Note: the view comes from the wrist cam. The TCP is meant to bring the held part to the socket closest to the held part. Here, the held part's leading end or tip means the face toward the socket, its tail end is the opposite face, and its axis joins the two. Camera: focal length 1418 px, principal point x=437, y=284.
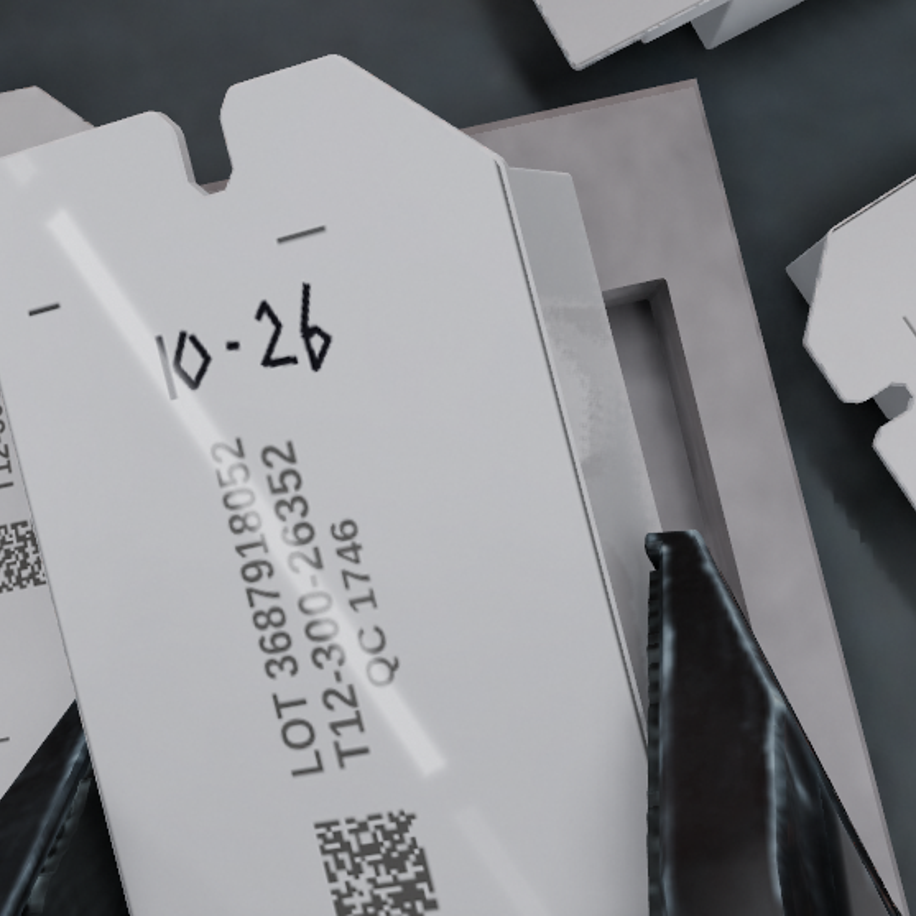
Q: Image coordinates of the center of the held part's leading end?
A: x=440, y=590
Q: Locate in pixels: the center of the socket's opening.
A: x=538, y=625
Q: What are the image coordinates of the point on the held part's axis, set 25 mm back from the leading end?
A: x=343, y=686
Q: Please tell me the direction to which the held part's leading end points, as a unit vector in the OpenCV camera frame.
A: [0.27, -0.05, 0.96]
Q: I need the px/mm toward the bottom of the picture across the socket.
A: 9.6
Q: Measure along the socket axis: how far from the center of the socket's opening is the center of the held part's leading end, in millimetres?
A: Unclear when looking along the axis: about 27 to 43 mm. A look from the side would help.
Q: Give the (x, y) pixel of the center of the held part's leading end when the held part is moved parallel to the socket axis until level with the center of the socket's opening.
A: x=447, y=574
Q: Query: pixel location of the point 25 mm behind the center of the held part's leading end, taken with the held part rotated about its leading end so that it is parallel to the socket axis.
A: x=431, y=609
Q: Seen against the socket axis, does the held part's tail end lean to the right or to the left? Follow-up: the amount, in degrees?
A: Left, 14 degrees
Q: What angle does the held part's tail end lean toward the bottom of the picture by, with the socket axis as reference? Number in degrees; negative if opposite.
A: 12
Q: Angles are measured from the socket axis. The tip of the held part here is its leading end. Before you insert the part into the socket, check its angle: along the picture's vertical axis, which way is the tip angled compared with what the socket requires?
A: Up
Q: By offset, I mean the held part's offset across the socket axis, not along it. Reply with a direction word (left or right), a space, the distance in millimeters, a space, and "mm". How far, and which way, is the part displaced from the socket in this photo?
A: left 9.7 mm
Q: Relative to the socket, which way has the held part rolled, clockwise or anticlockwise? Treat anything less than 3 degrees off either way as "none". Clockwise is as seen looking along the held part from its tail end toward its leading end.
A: none
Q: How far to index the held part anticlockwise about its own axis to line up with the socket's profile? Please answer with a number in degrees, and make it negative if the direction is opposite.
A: -1
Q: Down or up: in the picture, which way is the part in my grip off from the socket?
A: up
